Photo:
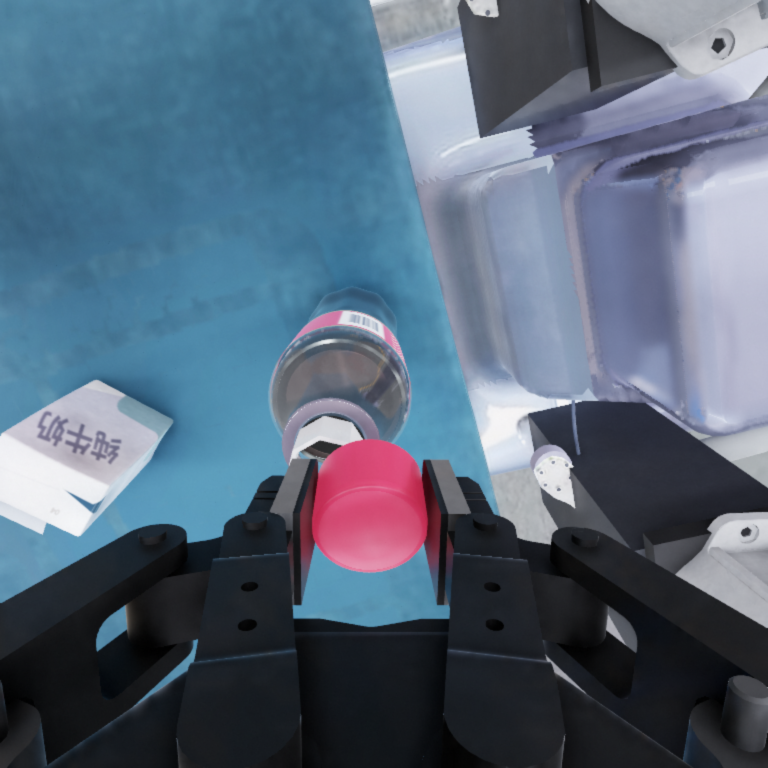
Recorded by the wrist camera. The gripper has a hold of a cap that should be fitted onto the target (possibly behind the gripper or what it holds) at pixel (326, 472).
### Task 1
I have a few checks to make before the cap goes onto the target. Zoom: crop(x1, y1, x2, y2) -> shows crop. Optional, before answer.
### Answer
crop(220, 360, 490, 630)
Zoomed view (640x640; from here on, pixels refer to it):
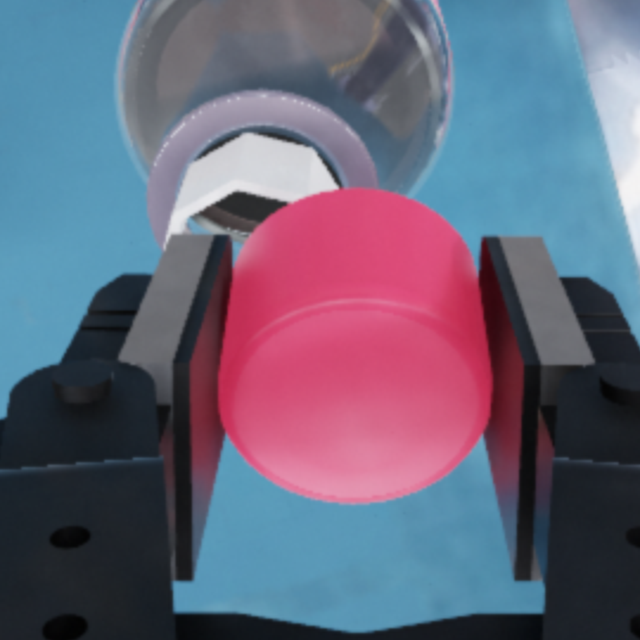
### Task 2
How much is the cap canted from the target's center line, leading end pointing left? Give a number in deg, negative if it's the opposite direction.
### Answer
1.8
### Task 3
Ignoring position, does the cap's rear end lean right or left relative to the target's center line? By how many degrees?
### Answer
1.8° right
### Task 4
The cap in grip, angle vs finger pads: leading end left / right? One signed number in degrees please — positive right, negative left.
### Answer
-0.4
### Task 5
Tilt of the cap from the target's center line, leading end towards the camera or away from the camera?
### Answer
towards
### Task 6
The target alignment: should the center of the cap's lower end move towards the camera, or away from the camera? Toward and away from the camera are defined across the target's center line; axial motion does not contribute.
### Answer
away
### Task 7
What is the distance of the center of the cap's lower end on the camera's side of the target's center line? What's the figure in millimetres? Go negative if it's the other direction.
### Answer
4.0
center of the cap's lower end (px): (355, 293)
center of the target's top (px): (251, 267)
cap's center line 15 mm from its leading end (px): (355, 375)
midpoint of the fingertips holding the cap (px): (356, 334)
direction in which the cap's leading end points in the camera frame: [-0.03, -0.45, 0.89]
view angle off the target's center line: 26.0°
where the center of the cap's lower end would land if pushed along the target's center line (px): (356, 250)
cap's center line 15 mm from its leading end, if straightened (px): (353, 355)
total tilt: 10.0°
